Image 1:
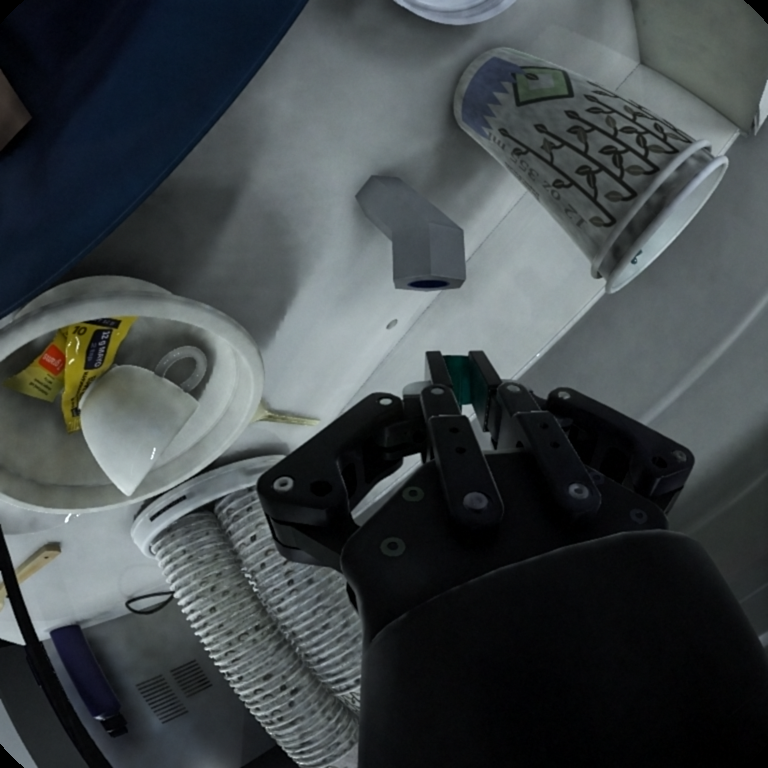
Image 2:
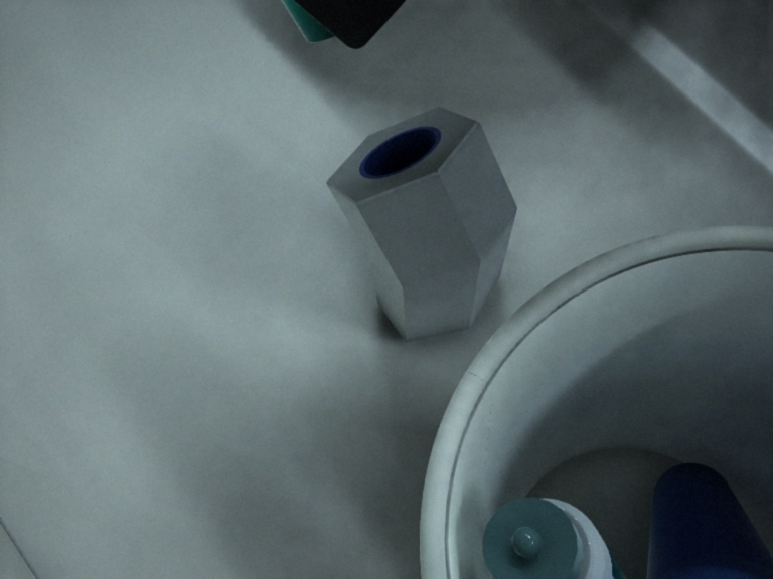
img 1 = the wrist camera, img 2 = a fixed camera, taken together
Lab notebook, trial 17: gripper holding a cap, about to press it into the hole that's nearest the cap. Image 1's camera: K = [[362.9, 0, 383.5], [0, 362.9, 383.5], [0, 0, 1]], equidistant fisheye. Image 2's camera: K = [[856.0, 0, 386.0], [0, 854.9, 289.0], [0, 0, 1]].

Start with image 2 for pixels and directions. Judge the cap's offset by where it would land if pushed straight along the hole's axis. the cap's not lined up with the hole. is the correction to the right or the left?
to the left
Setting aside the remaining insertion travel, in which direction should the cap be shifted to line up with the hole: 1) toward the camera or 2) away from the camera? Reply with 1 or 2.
2
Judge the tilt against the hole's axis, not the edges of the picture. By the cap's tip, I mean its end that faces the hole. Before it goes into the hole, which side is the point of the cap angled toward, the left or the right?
It's angled toward the left.
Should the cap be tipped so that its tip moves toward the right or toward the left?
Its tip should move toward the right.
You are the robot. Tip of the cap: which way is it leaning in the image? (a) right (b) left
b
